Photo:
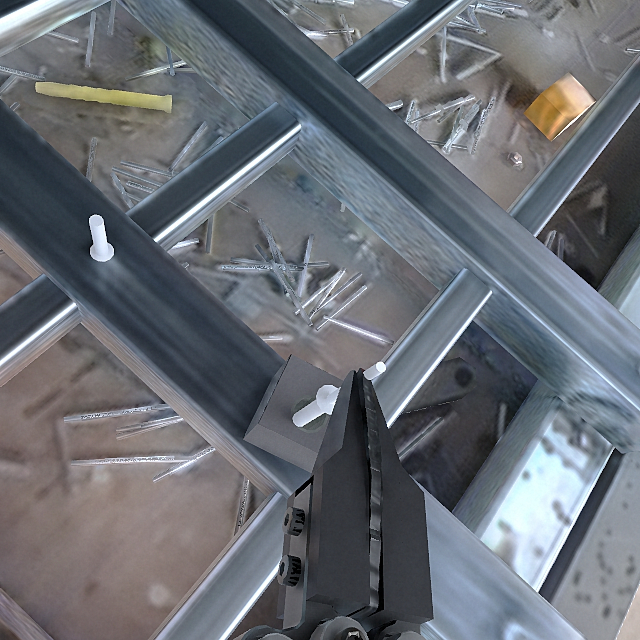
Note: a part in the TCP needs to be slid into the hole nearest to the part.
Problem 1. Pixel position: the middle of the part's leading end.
(299, 419)
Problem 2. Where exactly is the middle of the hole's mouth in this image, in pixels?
(309, 413)
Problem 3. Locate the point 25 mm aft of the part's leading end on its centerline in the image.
(331, 398)
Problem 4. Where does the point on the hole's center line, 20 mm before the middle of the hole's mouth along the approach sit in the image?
(326, 400)
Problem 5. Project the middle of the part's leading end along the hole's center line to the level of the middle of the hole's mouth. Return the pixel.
(298, 420)
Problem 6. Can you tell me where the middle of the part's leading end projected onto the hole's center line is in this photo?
(311, 412)
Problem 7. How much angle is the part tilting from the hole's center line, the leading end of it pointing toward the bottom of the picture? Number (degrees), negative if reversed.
4
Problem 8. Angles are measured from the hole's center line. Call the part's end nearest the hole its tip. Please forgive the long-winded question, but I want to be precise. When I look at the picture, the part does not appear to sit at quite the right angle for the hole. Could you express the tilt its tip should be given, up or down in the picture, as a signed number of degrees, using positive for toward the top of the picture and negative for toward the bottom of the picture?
+4°
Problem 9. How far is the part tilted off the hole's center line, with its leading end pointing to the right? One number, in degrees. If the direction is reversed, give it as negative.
-8
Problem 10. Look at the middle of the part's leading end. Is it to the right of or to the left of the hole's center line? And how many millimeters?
3.9 mm left
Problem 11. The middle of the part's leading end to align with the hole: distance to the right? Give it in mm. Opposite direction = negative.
3.9
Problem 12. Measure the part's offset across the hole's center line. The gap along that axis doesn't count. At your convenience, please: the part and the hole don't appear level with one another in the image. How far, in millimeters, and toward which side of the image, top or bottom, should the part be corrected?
Toward the top, 2.5 mm
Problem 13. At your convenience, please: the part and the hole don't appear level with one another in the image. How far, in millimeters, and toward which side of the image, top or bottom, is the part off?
Toward the bottom, 2.5 mm
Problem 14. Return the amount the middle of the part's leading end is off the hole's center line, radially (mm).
4.7
